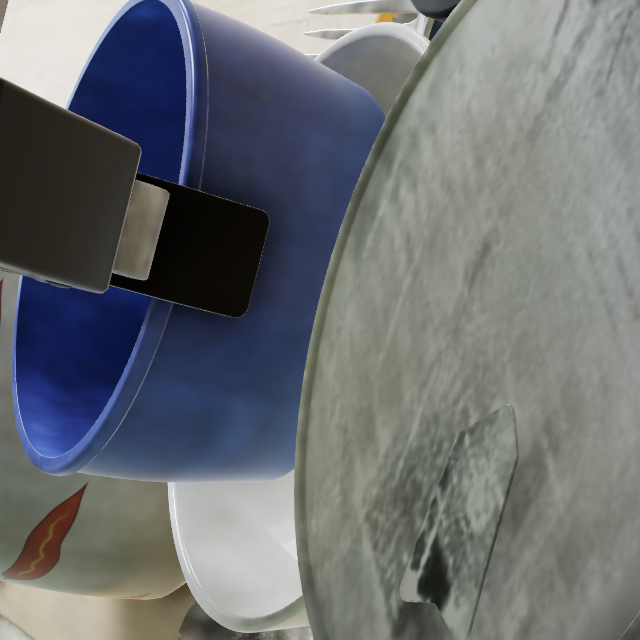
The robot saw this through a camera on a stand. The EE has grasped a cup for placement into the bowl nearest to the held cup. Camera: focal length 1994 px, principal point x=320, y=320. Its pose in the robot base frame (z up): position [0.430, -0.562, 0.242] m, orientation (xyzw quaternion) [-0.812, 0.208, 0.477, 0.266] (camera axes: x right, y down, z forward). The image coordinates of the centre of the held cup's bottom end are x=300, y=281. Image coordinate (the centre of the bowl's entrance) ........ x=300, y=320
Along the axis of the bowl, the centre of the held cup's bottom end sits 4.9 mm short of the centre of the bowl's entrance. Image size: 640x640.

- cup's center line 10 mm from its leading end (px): x=261, y=271
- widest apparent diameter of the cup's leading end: 408 px
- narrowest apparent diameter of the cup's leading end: 160 px
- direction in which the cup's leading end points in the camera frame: [0.89, 0.22, 0.40]
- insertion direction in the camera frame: [0.88, 0.23, 0.40]
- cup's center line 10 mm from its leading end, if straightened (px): x=261, y=271
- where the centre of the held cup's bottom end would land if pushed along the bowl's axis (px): x=319, y=286
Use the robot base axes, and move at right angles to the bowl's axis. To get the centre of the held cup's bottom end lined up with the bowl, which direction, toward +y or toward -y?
-y
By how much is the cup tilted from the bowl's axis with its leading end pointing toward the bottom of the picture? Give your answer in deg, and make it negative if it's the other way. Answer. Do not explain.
-1
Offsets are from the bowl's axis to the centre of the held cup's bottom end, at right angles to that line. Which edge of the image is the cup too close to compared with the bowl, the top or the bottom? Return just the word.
top
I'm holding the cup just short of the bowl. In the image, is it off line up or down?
up
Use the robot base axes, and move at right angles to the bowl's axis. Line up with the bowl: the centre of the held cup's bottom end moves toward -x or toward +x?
-x
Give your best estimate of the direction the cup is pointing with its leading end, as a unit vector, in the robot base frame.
[0.01, 0.01, -1.00]
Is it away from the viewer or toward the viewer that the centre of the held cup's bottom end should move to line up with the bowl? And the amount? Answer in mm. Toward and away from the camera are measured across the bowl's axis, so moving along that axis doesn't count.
away, 6 mm
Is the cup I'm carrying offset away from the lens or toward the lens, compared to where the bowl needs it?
It's offset toward the lens.
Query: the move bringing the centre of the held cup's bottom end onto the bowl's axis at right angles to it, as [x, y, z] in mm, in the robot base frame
[-10.1, -2.4, 0.0]
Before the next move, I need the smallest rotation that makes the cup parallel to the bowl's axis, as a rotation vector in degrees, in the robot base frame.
[-1, 1, 0]
